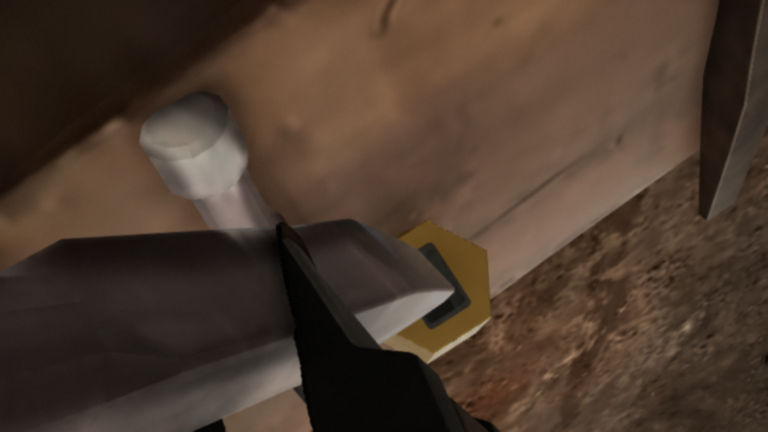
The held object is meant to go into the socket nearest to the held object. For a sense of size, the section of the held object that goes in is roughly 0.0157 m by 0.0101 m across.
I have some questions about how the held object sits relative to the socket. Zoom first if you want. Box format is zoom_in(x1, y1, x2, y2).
zoom_in(350, 130, 550, 330)
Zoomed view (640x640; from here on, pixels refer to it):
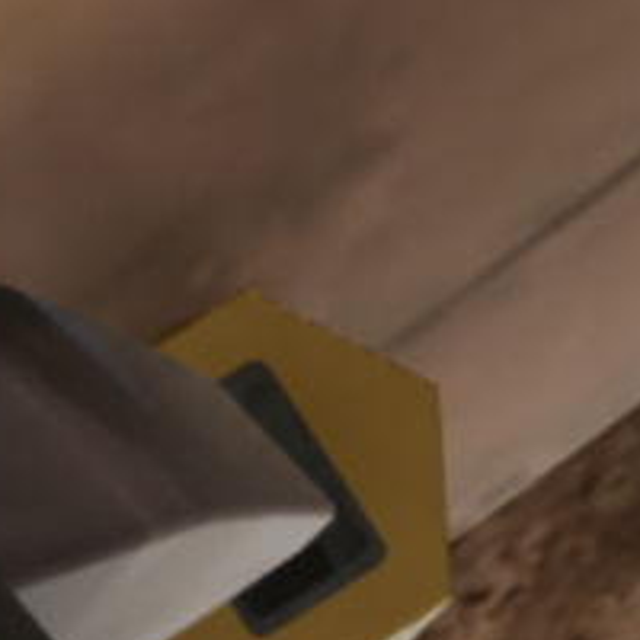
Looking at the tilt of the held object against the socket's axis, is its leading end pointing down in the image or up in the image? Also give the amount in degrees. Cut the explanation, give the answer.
Up, 11.6°
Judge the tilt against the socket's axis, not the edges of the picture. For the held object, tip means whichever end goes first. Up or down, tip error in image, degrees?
Up 11.6°
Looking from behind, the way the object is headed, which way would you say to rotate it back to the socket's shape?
Clockwise.
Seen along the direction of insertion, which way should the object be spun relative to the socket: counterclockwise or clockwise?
It should be spun clockwise.
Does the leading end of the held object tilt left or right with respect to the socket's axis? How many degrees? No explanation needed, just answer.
Right, 13.1°
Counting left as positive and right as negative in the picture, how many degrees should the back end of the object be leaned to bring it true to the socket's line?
-13.1°
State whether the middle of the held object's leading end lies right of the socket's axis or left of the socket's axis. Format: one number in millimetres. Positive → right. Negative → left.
-1
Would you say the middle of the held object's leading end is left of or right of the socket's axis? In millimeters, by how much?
Left, 1 mm
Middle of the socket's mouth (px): (258, 497)
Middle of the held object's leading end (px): (252, 465)
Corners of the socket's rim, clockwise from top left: (144, 446), (260, 374), (374, 548), (256, 622)
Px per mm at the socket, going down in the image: 12.3
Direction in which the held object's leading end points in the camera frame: [0.22, 0.02, 0.98]
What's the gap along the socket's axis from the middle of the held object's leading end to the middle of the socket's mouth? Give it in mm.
Can't tell exactly when looking along the axis: roughly 0 to 18 mm. A look from the side would settle it.
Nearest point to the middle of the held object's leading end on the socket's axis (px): (262, 487)
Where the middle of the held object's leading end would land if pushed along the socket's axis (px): (249, 475)
